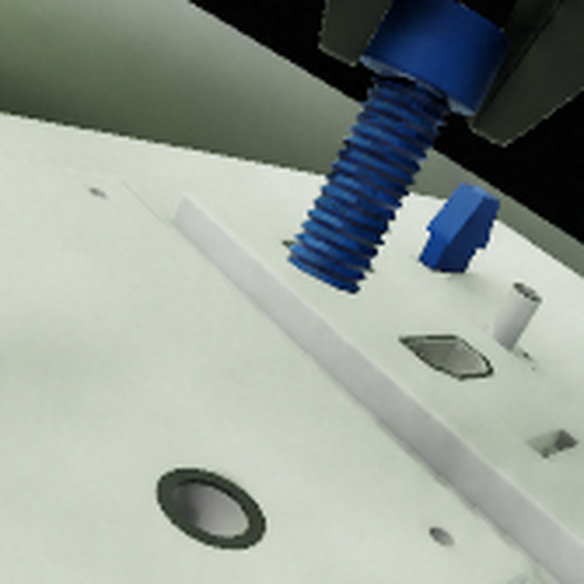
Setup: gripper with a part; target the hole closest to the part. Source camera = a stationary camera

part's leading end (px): (320, 274)
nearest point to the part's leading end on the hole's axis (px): (327, 290)

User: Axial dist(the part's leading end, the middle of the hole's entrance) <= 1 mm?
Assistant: no

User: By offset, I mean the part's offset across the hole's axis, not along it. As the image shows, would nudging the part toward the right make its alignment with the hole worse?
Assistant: No

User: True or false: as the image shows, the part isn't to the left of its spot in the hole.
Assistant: False
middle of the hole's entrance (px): (211, 507)
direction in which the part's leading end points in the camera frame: [-0.45, 0.89, 0.07]
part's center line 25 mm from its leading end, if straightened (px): (439, 40)
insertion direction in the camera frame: [-0.42, 0.87, 0.25]
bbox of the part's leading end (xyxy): [283, 255, 358, 294]
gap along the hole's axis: 28.0 mm

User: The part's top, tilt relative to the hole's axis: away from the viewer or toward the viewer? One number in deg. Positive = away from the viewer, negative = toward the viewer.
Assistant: 11

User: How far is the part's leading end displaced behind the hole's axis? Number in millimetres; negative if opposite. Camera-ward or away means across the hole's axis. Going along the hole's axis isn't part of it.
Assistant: 3.1

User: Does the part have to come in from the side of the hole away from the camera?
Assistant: Yes
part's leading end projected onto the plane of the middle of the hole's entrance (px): (209, 487)
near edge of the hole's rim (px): (200, 529)
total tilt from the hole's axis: 11°
